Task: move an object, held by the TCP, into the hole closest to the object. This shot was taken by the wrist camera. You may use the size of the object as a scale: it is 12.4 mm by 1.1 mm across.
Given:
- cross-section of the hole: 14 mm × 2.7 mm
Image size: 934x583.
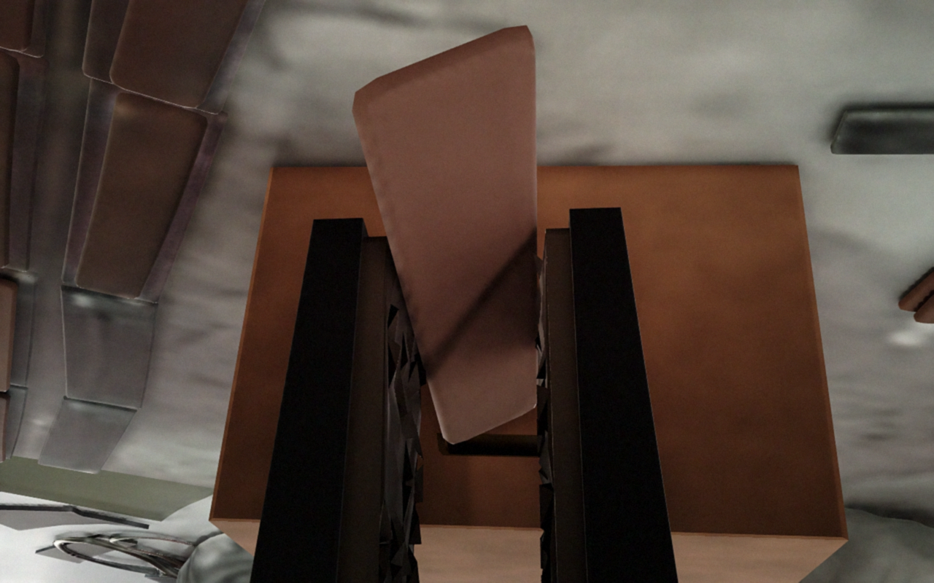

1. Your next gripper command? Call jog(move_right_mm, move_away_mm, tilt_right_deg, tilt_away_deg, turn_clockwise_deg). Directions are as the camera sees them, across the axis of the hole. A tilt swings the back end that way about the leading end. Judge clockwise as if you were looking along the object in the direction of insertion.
jog(0.1, 0.5, 0, 0, 27)

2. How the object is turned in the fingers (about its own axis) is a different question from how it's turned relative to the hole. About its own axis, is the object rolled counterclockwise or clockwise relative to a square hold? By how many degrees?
counterclockwise, 25 degrees

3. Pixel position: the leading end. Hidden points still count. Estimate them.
[493, 425]

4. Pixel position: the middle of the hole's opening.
[497, 445]

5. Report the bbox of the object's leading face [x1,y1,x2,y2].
[449, 402, 536, 446]

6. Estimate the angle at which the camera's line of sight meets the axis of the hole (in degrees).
19 degrees

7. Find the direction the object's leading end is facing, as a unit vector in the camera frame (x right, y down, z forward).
[0.07, 0.46, 0.88]

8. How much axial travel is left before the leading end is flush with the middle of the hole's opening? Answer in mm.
8.9 mm

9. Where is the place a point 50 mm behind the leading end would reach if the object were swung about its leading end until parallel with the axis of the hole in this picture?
[457, 199]

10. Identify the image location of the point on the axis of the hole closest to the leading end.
[493, 421]

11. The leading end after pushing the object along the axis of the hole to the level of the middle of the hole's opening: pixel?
[497, 449]

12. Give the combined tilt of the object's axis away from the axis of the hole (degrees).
1 degree
